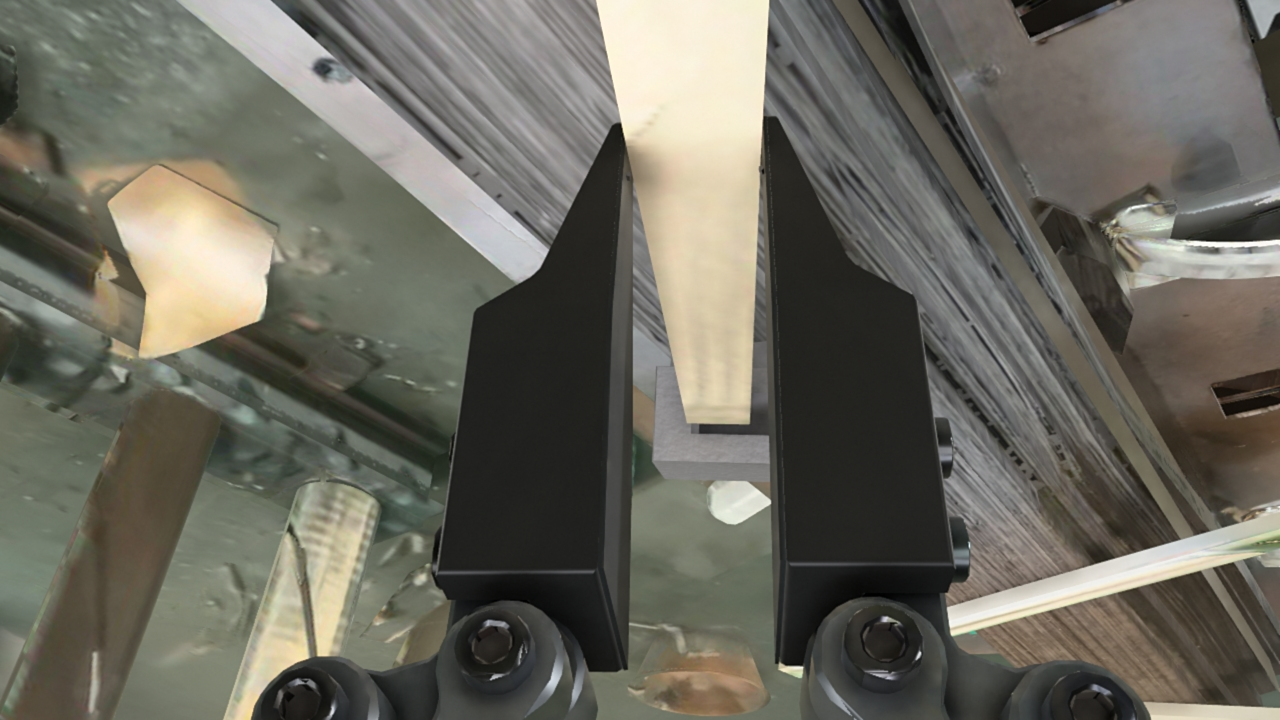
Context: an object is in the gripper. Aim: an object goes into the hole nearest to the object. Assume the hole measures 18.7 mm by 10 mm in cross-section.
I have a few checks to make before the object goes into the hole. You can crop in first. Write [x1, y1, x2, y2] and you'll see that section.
[620, 300, 810, 490]
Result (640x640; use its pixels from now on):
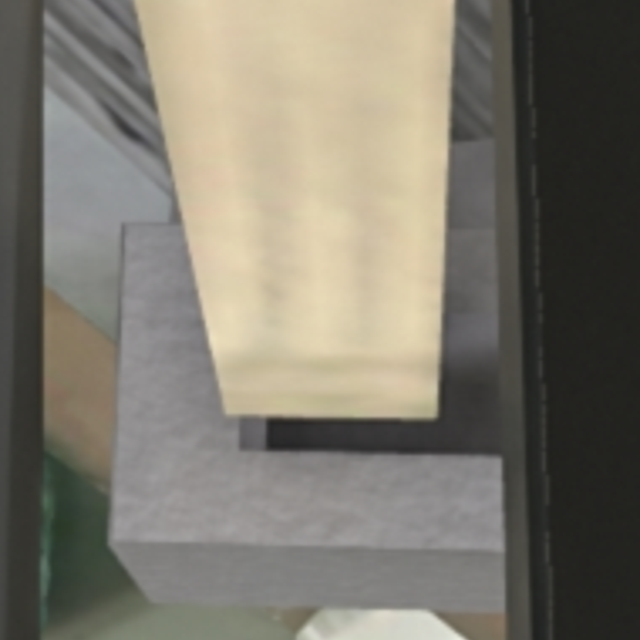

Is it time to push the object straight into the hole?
No. Swing the object's rear end 2.5 degrees down in the image, pivoting on its leading end. Shift the object 2.7 mm right. Then slide it straight in.
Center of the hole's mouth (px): (374, 382)
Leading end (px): (333, 374)
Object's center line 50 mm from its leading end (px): (321, 171)
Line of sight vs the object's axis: 13.0 degrees
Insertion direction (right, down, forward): [0.11, 0.23, 0.97]
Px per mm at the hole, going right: 14.5
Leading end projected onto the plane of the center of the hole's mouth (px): (334, 381)
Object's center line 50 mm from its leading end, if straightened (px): (298, 211)
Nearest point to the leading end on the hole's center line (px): (373, 375)
